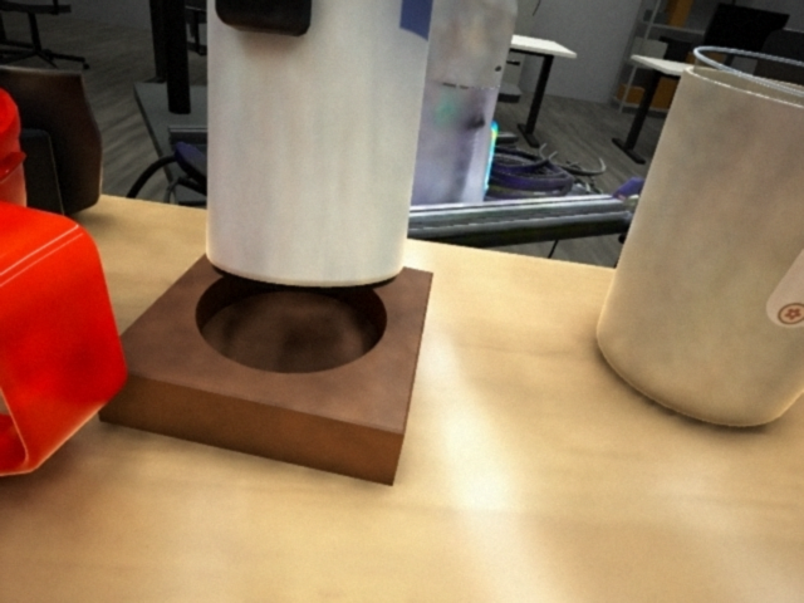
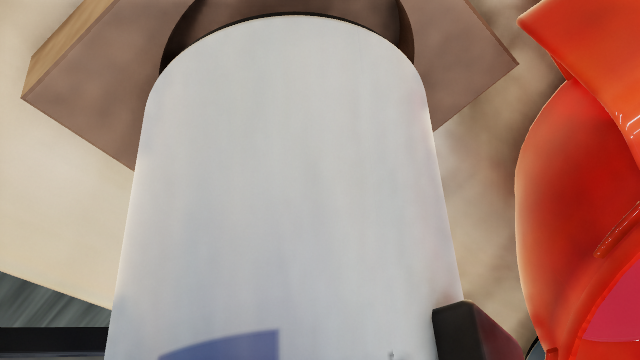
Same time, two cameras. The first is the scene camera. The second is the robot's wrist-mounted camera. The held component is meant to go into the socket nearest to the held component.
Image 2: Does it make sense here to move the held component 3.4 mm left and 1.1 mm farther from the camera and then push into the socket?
Not yet. That move goes the wrong way. Swing the held component's rear end 11° right and 12° closer to the camera, pivoting on its leading end. Move the held component 3.4 mm right and 1.1 mm farther from the camera. Then guide it straight in.
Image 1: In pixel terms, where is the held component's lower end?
(307, 266)
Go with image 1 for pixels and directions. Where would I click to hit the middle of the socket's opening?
(295, 309)
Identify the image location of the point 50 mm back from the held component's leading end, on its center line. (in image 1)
(316, 114)
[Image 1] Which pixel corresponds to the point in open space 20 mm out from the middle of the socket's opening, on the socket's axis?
(298, 260)
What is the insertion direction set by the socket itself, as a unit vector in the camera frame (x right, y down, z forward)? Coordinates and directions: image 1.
[-0.16, 0.84, 0.52]
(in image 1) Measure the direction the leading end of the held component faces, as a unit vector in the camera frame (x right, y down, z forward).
[-0.10, 0.96, 0.28]
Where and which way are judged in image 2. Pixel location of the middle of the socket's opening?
(289, 80)
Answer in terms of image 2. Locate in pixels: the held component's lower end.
(285, 114)
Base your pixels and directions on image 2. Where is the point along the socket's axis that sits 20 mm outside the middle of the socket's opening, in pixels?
(302, 121)
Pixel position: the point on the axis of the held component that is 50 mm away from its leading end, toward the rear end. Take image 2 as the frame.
(289, 295)
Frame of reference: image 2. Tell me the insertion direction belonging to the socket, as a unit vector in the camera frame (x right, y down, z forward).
[-0.19, -0.61, 0.77]
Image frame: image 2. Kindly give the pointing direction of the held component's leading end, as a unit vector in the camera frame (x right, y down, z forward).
[-0.05, -0.79, 0.61]
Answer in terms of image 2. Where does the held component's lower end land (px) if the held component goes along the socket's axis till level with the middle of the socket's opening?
(276, 80)
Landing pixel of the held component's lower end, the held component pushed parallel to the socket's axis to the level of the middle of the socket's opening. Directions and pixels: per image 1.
(304, 307)
